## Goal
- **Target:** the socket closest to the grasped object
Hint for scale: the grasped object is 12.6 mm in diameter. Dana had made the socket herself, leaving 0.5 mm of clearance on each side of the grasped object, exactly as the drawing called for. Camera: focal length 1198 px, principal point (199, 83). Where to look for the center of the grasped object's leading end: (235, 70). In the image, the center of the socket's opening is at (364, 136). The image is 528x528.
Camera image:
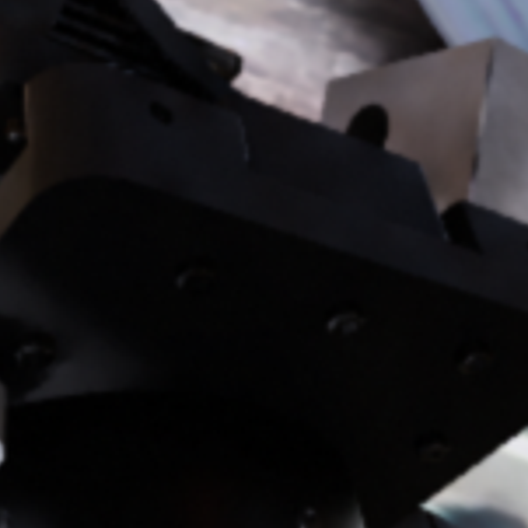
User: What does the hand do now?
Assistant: Tilt the grasped object's tail end 2.2 degrees to the near side, pivoting on its leading end. Move the grasped object 1.7 mm toward the bottom of the picture and 1.9 mm to the near side. Then guide it straight in.
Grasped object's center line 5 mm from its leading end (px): (212, 60)
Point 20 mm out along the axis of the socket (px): (281, 100)
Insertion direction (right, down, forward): [0.82, 0.35, 0.46]
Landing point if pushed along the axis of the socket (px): (363, 126)
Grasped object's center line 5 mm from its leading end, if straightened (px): (212, 60)
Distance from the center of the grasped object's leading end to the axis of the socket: 2.5 mm
